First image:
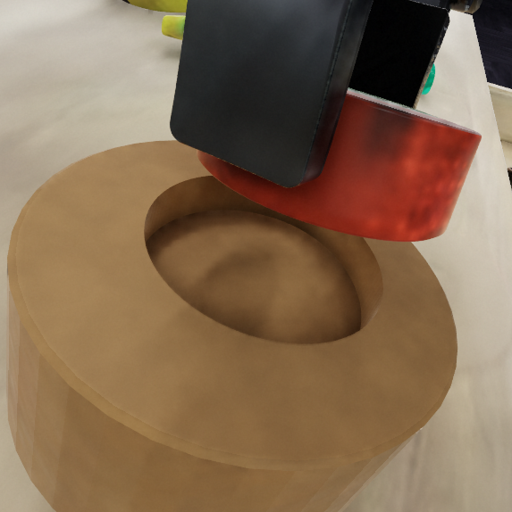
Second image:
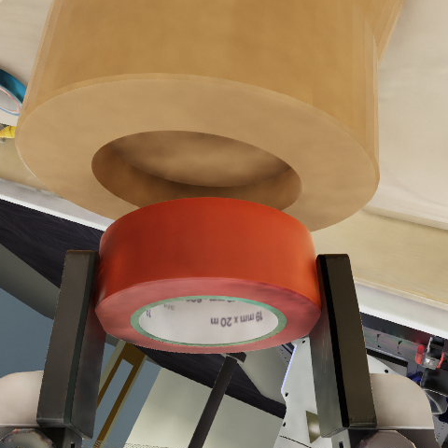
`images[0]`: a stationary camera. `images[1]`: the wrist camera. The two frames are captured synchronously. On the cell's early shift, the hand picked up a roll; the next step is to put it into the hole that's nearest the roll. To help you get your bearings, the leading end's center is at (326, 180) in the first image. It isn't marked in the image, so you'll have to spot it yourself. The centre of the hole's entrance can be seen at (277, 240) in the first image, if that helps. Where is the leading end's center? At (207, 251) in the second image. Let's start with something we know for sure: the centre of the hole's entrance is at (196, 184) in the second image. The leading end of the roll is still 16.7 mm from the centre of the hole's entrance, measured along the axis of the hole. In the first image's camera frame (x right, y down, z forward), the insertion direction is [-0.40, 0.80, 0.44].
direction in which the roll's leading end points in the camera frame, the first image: [-0.30, 0.90, 0.31]
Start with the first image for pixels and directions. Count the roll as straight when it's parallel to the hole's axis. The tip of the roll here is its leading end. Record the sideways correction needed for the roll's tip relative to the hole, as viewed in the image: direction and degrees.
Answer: Left, 7°
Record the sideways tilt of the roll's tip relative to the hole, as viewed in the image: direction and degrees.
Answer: Right, 7°
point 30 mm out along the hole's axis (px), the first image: (330, 119)
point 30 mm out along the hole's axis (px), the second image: (182, 299)
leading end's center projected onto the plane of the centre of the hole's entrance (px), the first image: (298, 240)
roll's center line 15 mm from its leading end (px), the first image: (348, 111)
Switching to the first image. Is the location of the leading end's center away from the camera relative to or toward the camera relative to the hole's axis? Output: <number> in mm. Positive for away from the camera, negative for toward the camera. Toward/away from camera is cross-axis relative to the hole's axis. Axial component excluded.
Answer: 3.4
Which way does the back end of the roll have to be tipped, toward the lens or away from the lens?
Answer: Toward the lens
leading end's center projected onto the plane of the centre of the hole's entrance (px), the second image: (214, 190)
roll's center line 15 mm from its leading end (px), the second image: (207, 308)
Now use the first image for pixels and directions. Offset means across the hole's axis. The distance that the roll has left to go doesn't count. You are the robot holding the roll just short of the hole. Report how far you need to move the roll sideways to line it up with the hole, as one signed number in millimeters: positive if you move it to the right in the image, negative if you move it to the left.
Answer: -4.4 mm
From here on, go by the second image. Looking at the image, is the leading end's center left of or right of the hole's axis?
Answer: right
